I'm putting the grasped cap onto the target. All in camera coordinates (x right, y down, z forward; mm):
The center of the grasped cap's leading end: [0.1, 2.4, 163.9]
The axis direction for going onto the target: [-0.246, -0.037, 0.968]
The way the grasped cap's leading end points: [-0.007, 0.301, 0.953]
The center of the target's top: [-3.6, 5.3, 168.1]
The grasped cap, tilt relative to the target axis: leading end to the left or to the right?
right

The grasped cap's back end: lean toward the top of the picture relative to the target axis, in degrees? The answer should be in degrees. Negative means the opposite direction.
20

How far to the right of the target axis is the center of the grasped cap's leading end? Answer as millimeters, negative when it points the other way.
2.7

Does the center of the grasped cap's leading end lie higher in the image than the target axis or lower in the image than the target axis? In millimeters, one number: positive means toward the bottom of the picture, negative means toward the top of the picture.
-3.1
